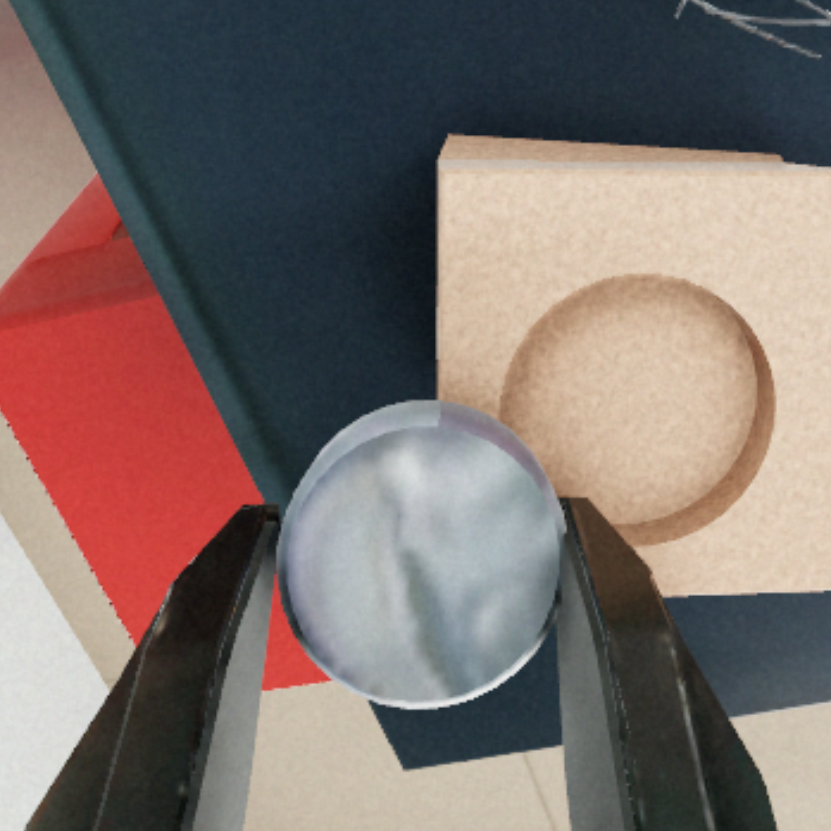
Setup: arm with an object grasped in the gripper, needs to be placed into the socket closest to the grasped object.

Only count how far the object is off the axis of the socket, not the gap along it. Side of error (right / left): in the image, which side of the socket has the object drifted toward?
Left
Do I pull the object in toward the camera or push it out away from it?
Pull it in toward the camera, 6 mm.
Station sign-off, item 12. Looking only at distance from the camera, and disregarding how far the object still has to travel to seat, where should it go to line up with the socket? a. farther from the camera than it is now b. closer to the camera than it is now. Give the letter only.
b
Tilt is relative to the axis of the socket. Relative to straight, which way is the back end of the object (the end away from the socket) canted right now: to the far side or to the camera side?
Camera side
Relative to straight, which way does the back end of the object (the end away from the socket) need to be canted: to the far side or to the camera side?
Far side
